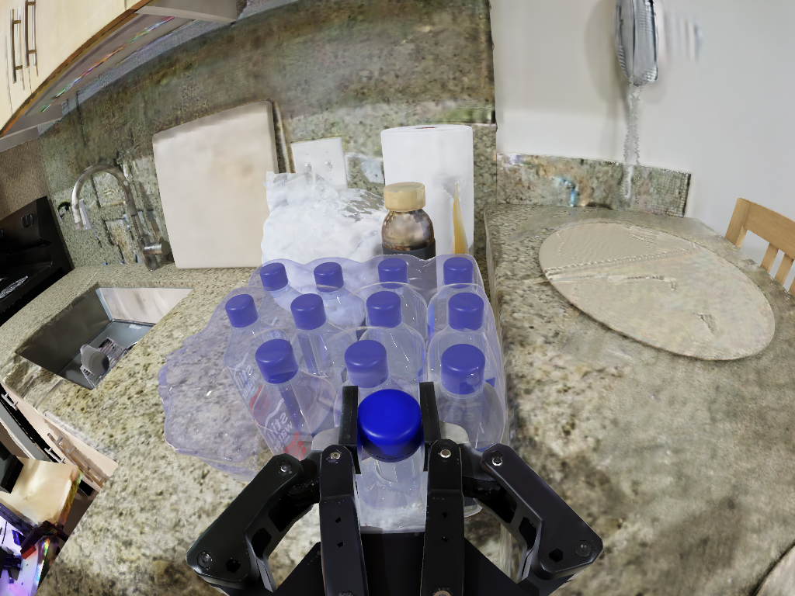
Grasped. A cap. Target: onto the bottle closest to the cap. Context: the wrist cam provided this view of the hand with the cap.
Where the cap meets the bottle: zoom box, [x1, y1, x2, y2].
[350, 400, 450, 500]
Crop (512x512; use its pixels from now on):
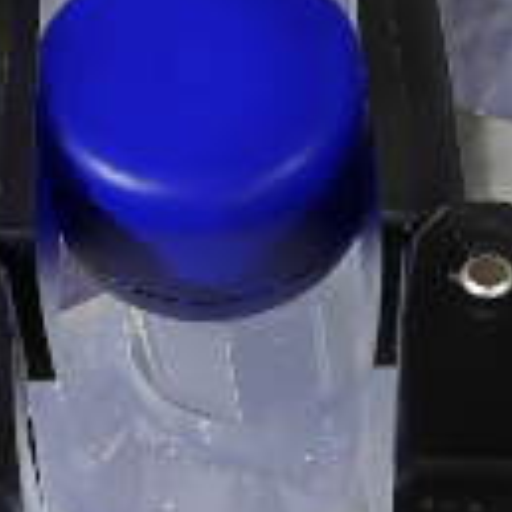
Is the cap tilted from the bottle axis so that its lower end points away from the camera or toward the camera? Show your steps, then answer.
If it were straight, the cap would be seen about 36° from end-on
It's seen about 31° from end-on
Its rear end leans 36 - 31 = 5° toward the camera, so its lower end points away from the camera
Answer: away
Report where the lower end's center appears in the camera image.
(211, 184)
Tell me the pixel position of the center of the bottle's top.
(237, 236)
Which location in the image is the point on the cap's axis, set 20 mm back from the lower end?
(193, 64)
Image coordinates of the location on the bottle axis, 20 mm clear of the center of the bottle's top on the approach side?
(219, 110)
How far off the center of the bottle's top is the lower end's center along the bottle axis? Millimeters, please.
8.9 mm
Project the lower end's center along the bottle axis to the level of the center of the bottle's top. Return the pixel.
(220, 237)
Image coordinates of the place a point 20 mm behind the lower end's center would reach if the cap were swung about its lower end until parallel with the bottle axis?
(189, 47)
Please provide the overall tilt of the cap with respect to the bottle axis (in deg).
6°
